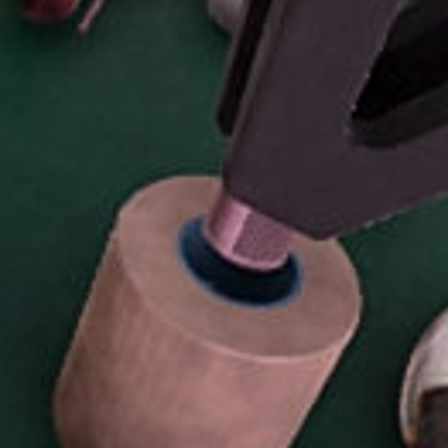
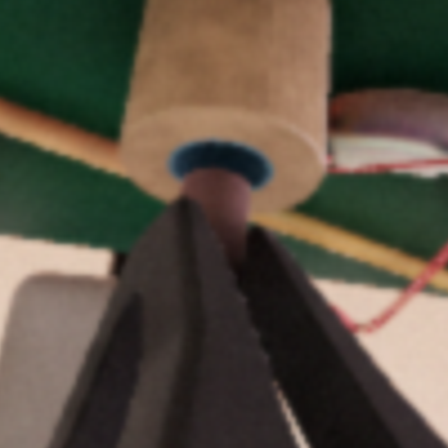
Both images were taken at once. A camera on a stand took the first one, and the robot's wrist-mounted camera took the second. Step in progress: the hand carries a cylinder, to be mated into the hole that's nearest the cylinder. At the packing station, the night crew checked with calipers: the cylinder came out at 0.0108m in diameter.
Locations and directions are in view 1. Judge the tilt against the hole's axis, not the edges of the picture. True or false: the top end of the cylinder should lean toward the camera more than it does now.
True
